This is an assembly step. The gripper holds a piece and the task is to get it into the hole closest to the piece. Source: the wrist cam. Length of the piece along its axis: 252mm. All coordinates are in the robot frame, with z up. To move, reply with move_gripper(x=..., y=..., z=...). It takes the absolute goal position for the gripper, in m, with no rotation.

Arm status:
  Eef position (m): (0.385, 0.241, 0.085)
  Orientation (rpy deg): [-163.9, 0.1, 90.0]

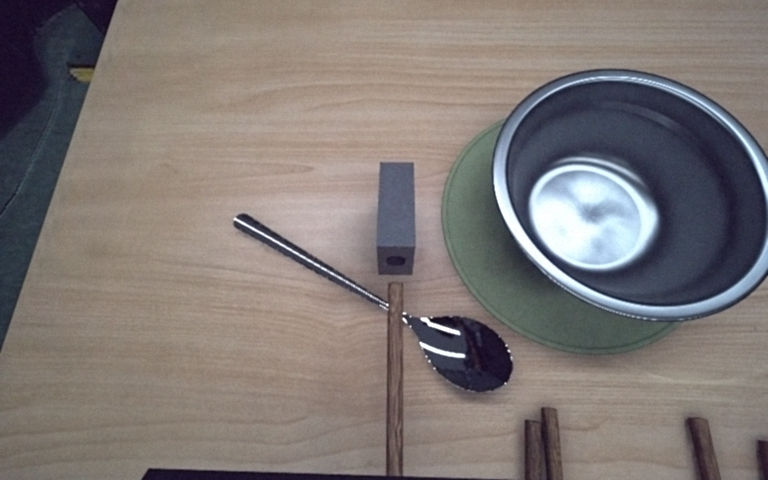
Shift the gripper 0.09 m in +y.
move_gripper(x=0.385, y=0.331, z=0.085)
